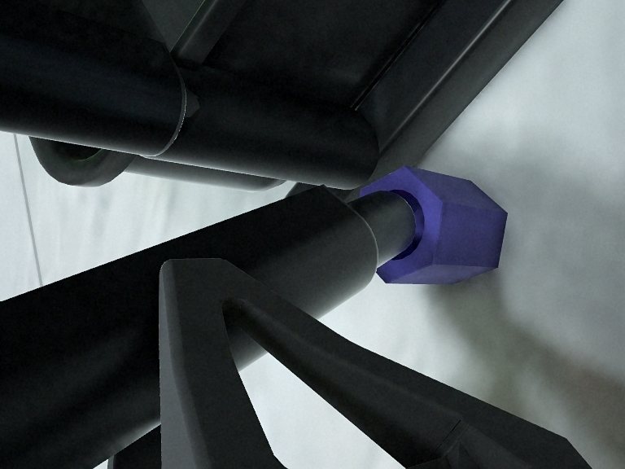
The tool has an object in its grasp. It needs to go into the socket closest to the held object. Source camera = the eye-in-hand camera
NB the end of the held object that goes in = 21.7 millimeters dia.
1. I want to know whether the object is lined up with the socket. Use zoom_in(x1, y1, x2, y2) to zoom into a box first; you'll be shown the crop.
zoom_in(220, 50, 500, 330)
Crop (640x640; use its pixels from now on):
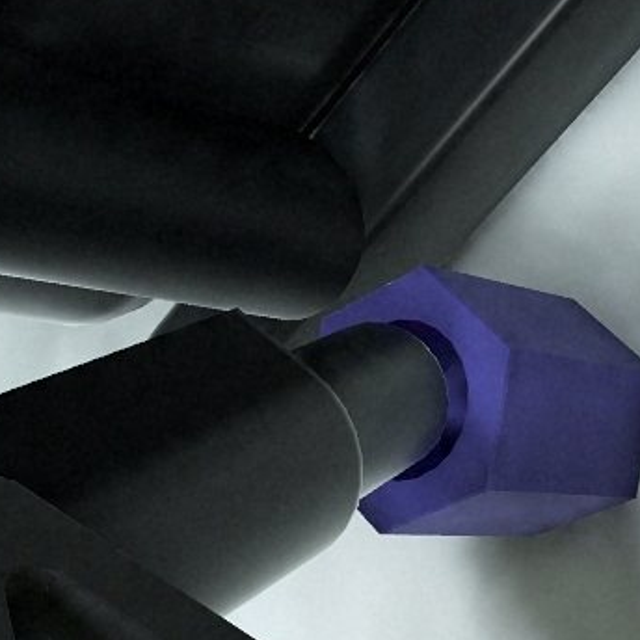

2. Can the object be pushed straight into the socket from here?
Not yet. Tilt the object's rear end 17° up in the image and 12° away from the camera, pivoting on its leading end. Then push it straight in.
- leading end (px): (382, 394)
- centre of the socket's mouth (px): (399, 399)
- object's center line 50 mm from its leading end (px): (193, 493)
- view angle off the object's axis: 30°
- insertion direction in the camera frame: [0.68, 0.06, 0.73]
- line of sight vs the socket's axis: 36°
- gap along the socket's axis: 5 mm
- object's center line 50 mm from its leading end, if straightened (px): (132, 363)
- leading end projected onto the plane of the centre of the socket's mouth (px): (402, 396)
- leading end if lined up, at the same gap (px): (379, 397)
